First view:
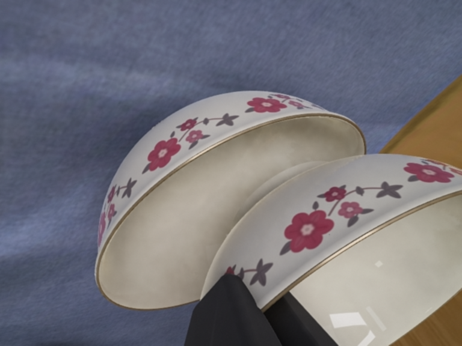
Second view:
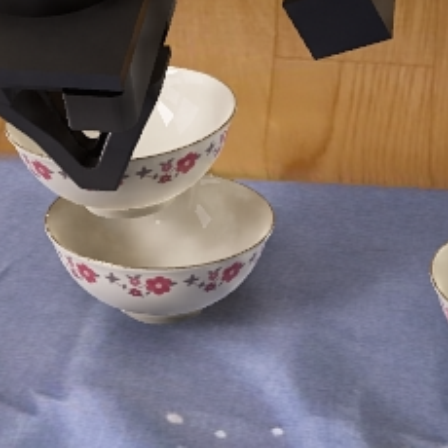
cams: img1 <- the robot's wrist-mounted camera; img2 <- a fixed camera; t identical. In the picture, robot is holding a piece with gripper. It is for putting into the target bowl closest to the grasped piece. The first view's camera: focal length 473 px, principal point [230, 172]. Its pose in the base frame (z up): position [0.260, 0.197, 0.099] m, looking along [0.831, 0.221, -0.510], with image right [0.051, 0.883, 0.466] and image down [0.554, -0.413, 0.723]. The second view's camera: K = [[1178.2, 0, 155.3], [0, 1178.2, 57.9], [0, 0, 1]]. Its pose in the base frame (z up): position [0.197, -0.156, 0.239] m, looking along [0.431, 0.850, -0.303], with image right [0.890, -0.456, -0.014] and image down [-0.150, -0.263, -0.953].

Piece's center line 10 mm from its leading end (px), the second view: [127, 173]
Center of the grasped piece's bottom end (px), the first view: [288, 208]
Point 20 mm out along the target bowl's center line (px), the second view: [158, 168]
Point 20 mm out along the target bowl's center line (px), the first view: [275, 280]
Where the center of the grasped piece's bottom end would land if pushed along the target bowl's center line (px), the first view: [280, 197]
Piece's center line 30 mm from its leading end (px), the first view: [347, 291]
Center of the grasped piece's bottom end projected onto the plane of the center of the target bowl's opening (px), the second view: [130, 205]
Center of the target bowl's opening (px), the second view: [159, 215]
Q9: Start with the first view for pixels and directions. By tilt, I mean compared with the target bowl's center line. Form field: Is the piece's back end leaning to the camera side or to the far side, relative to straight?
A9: The back end leans 6° to the camera side.
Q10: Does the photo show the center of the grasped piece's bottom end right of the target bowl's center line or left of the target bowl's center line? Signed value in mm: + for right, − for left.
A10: 14.6
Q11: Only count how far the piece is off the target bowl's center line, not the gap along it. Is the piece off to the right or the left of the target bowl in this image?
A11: The right
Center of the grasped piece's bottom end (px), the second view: [130, 195]
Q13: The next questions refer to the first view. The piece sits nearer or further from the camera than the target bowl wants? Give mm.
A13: Nearer, 2.4 mm.
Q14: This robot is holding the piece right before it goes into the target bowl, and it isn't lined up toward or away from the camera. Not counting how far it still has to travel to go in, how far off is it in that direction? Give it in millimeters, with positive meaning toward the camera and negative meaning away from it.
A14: +2.4 mm
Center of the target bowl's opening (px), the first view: [242, 226]
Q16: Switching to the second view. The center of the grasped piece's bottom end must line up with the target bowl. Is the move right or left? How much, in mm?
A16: Right, 11.5 mm
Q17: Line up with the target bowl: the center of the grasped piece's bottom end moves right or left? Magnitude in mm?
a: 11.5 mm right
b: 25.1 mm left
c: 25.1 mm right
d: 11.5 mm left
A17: a
